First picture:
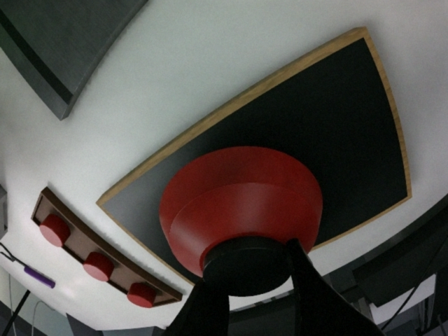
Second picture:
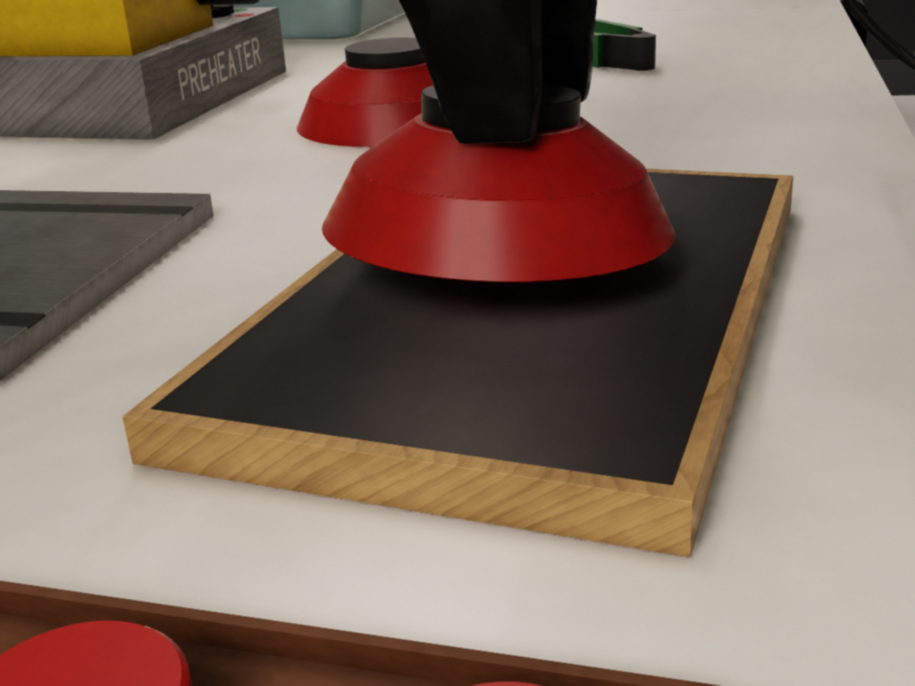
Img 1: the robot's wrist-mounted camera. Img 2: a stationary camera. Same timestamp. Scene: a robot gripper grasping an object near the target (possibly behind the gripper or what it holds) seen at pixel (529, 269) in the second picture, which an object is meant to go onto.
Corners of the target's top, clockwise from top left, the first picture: [94, 203], [365, 25], [412, 197], [197, 289]
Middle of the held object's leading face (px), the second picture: [497, 225]
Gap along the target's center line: 17.2 mm

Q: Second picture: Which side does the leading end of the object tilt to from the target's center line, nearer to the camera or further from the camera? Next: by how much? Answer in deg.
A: 3° nearer

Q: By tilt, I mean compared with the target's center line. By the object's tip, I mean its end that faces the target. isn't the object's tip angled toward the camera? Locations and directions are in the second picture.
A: yes
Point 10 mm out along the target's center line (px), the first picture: [259, 217]
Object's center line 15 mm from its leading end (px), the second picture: [498, 177]
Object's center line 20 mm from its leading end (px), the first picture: [245, 247]
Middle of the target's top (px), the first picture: [258, 207]

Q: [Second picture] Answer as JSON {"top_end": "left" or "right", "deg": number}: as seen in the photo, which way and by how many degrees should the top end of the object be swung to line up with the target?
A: {"top_end": "left", "deg": 4}
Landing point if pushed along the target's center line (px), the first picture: [242, 206]
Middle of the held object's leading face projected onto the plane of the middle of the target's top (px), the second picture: [499, 278]
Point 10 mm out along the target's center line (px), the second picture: [528, 239]
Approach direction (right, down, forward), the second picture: [0.06, 0.90, 0.43]
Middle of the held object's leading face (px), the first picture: [242, 223]

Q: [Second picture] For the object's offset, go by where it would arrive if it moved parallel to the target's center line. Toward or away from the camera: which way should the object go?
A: Away from the camera
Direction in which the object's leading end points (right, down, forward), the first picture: [-0.01, -0.49, 0.87]

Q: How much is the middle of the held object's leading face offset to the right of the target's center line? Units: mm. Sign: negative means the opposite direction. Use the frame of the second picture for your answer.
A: -9.2

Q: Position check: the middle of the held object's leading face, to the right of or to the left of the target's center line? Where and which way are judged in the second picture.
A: Left
